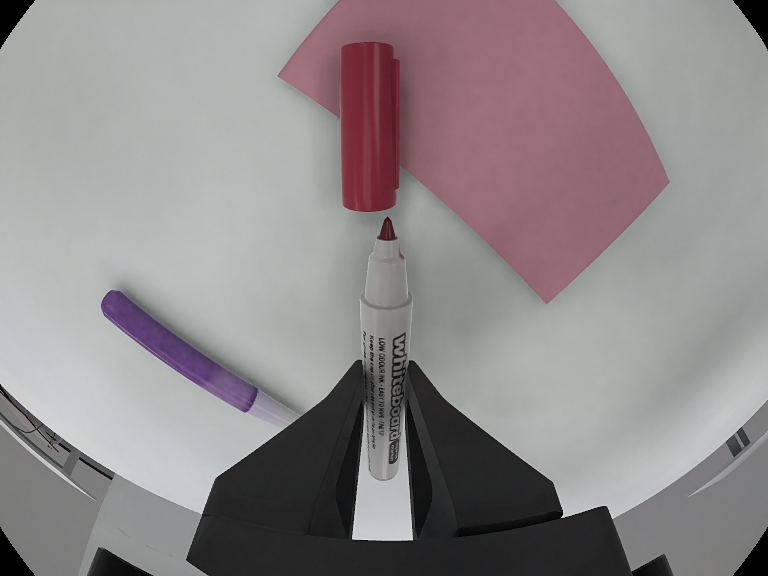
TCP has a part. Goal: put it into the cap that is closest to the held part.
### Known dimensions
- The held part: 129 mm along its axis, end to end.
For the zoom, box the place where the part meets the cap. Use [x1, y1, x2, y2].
[300, 150, 470, 320]
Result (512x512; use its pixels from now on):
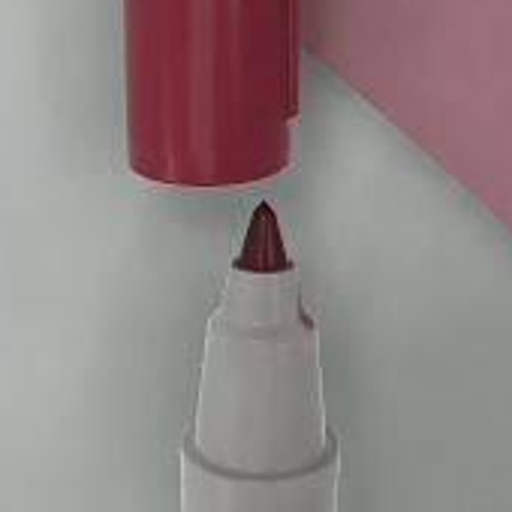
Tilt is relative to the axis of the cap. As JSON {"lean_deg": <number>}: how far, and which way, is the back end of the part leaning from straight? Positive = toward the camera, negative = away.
{"lean_deg": 7}
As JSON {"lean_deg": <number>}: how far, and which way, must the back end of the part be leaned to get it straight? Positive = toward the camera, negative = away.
{"lean_deg": -7}
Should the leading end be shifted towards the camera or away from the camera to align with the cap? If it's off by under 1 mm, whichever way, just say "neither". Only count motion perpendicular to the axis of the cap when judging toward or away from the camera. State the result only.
Away
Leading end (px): (264, 199)
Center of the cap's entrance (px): (209, 159)
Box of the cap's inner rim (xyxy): [137, 139, 281, 184]
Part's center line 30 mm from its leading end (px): (259, 482)
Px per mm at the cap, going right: 10.6
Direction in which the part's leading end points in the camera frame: [0.01, -0.89, -0.46]
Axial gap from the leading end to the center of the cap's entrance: 2.5 mm
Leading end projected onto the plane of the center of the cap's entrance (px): (264, 174)
